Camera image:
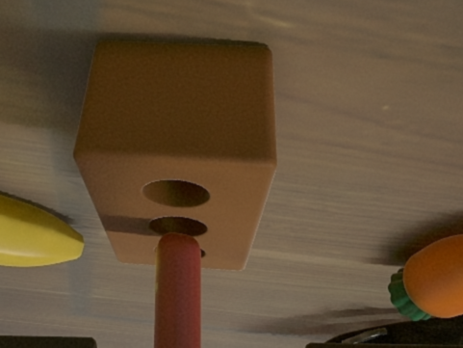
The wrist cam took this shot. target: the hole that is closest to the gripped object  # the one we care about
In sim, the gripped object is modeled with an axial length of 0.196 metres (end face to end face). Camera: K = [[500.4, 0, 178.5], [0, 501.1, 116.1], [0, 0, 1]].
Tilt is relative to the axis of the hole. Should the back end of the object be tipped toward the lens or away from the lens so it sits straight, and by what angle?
Away from the lens, 3°
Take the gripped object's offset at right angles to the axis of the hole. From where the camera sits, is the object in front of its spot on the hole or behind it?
behind
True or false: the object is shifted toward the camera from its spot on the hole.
False
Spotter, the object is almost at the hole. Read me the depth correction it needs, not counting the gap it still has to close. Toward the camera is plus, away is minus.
+2.1 mm
